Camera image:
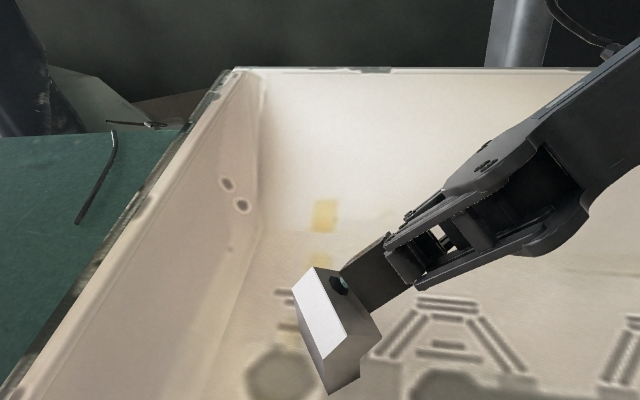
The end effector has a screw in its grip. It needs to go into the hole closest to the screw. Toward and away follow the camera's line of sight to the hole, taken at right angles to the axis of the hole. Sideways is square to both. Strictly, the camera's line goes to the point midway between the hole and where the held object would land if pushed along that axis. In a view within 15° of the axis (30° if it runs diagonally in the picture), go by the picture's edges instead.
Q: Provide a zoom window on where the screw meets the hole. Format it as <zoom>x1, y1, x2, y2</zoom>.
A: <zoom>290, 240, 390, 340</zoom>
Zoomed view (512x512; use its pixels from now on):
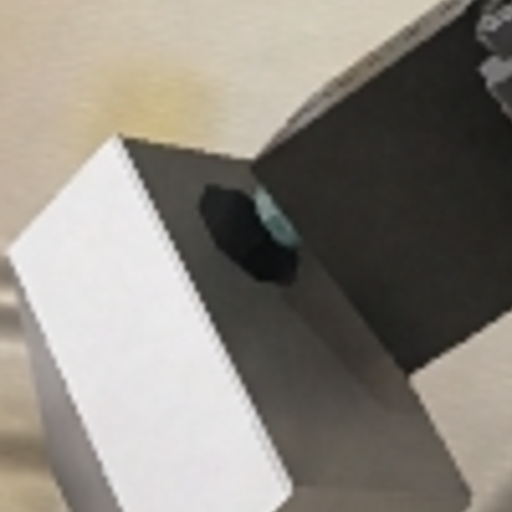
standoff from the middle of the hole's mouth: 2.2 mm
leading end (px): (269, 220)
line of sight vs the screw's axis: 70 deg
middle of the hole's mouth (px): (249, 234)
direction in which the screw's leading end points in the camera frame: [-0.80, 0.52, 0.30]
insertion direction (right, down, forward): [-0.60, 0.71, 0.38]
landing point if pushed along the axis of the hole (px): (251, 239)
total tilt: 16 deg
